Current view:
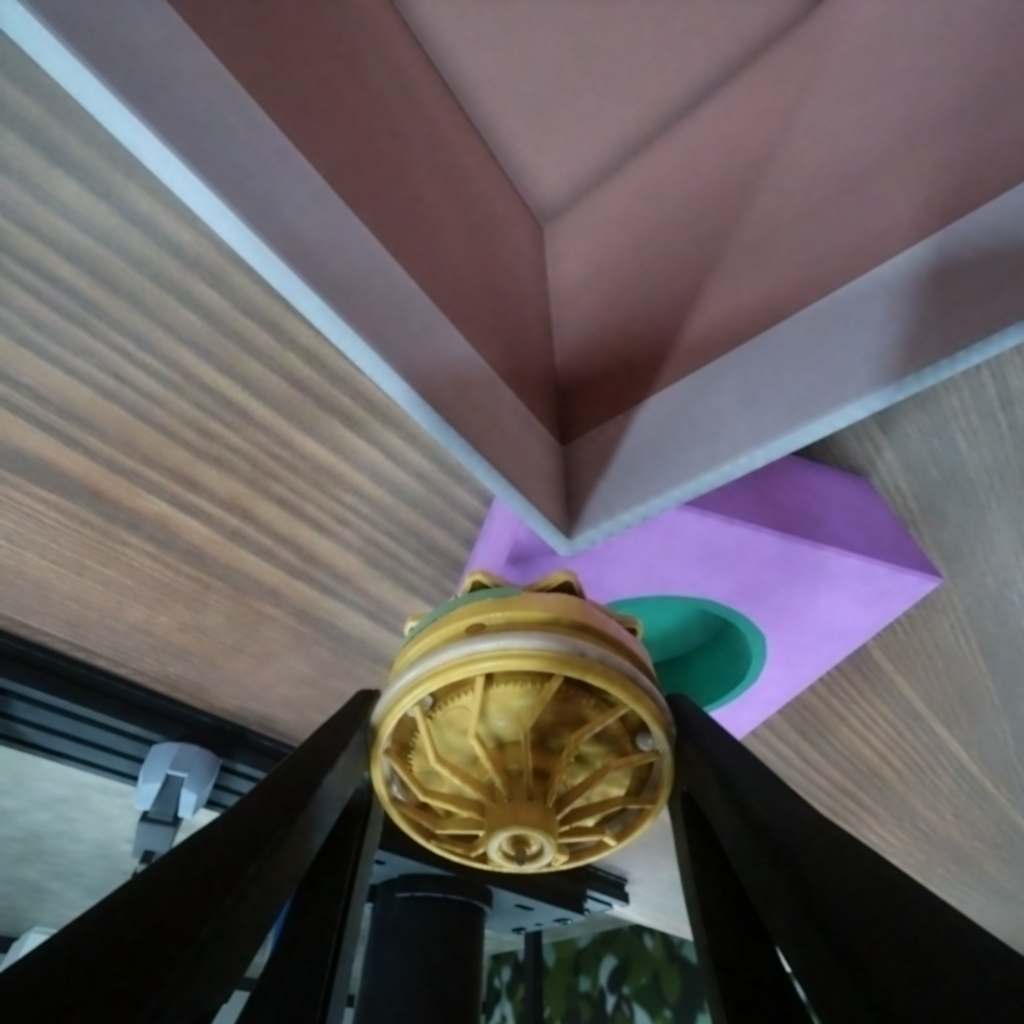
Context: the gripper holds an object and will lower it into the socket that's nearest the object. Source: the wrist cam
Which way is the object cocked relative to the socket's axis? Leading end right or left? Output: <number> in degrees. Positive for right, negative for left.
-2
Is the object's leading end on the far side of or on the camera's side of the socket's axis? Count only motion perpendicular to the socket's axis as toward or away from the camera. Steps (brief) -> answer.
Leading end at [523, 670], socket at [647, 669]
Gap along the axis ≈ 23.0 mm
Pushed straight in, it lands at [523, 582]
Its miss has a component of 96.1 px towards the camera
Scale that way ≈ 2.43 px/mm
Offset = 96.1 / 2.43 = 39.5 mm
=> camera's side
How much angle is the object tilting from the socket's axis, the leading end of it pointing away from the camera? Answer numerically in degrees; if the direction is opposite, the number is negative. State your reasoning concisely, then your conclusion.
If it were straight, the object would be seen about 57° from end-on
It's seen about 42° from end-on
Its tail end leans 57 - 42 = 15° towards the camera, so its leading end points away from the camera
=> 15
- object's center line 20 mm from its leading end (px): [522, 753]
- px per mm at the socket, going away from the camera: 2.1
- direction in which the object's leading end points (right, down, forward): [0.02, -0.43, 0.90]
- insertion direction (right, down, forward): [0.02, -0.66, 0.75]
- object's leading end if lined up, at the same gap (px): [663, 754]
